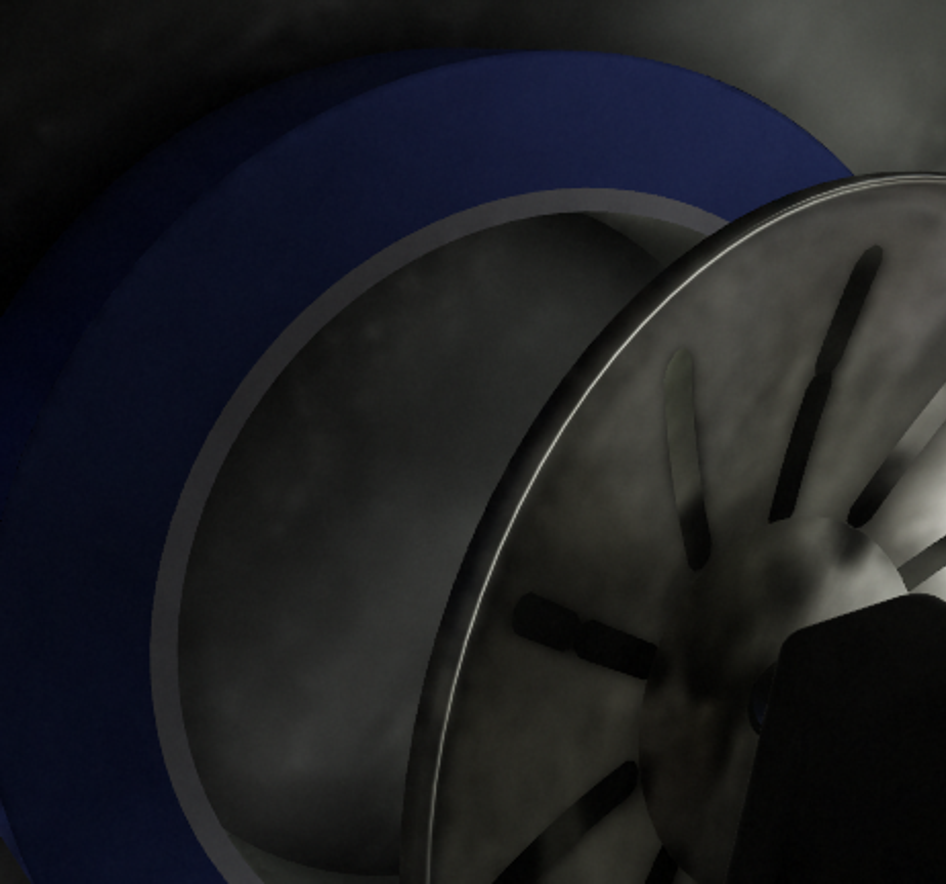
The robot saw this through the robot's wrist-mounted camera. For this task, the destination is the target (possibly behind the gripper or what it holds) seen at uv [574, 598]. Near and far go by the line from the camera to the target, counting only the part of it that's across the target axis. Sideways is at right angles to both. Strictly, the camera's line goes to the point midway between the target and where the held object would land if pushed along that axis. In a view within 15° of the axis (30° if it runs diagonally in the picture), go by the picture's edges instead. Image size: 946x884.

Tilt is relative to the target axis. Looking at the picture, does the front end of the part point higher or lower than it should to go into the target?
lower
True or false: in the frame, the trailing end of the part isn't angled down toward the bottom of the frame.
True
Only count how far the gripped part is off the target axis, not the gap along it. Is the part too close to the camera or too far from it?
Too close
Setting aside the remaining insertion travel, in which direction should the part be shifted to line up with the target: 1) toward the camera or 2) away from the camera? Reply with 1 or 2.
2
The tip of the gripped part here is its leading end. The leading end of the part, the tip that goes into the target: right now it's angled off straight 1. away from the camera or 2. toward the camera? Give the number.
2
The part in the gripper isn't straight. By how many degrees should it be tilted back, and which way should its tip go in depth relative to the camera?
2°, tip away from the camera
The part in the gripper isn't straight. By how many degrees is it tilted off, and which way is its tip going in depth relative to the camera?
2°, tip toward the camera
